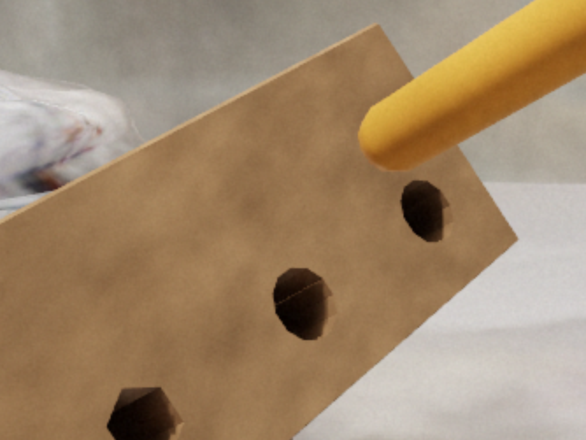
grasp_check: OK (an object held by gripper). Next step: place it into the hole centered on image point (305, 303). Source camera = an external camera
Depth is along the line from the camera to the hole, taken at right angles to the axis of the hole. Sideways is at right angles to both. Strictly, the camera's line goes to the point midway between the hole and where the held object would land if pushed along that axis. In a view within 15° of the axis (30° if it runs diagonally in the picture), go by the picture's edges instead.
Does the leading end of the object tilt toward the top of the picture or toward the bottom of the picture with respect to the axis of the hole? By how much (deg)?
Up, 1 degree
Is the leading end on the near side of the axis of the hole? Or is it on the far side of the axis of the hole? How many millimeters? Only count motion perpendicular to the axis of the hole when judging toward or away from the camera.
Near side, 2.6 mm
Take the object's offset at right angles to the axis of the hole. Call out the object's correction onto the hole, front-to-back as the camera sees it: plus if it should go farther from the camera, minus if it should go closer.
+2.6 mm
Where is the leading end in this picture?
[381, 144]
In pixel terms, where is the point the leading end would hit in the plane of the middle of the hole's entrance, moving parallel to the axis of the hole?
[241, 235]
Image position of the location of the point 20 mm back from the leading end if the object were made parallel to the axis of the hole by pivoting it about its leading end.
[543, 38]
